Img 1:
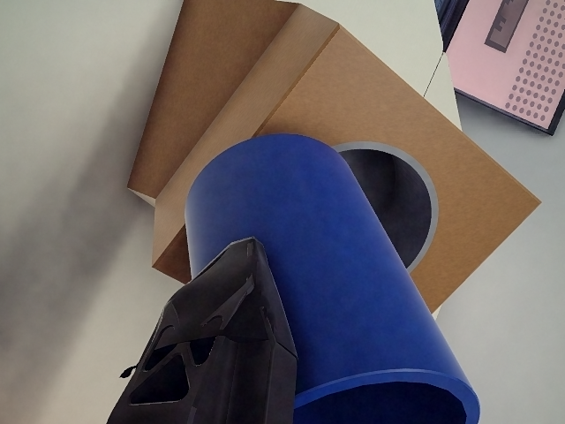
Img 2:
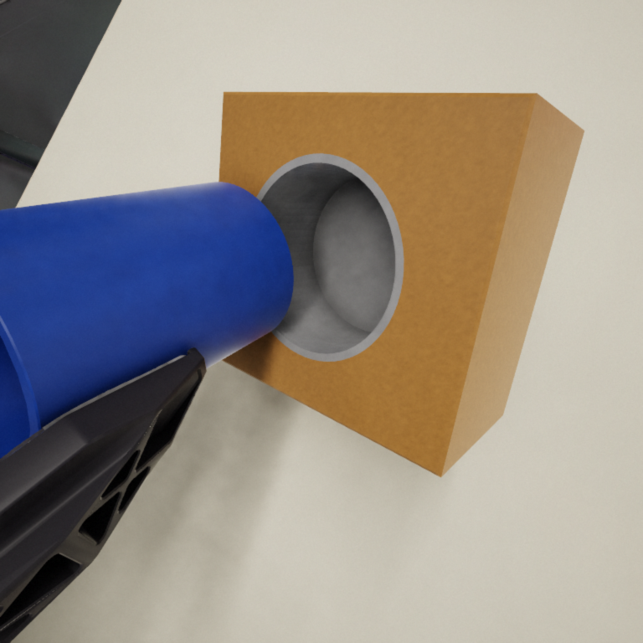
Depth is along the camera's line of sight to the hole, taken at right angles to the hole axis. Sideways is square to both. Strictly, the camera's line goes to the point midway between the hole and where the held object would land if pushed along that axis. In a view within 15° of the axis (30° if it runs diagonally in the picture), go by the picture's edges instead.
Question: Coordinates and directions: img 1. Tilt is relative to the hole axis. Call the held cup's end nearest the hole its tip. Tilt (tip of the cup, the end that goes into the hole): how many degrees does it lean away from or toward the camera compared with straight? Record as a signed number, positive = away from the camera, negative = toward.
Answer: -11°
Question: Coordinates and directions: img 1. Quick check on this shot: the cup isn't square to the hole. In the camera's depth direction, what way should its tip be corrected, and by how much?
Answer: Away from the camera, 11°
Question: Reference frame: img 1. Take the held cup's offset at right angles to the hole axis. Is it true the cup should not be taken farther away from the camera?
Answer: No
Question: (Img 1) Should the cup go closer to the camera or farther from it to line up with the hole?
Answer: Farther
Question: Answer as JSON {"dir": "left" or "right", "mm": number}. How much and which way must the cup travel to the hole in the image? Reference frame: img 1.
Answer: {"dir": "right", "mm": 19}
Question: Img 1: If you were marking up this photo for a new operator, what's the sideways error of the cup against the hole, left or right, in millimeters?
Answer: Left, 19 mm
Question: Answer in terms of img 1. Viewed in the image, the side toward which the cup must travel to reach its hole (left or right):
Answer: Right
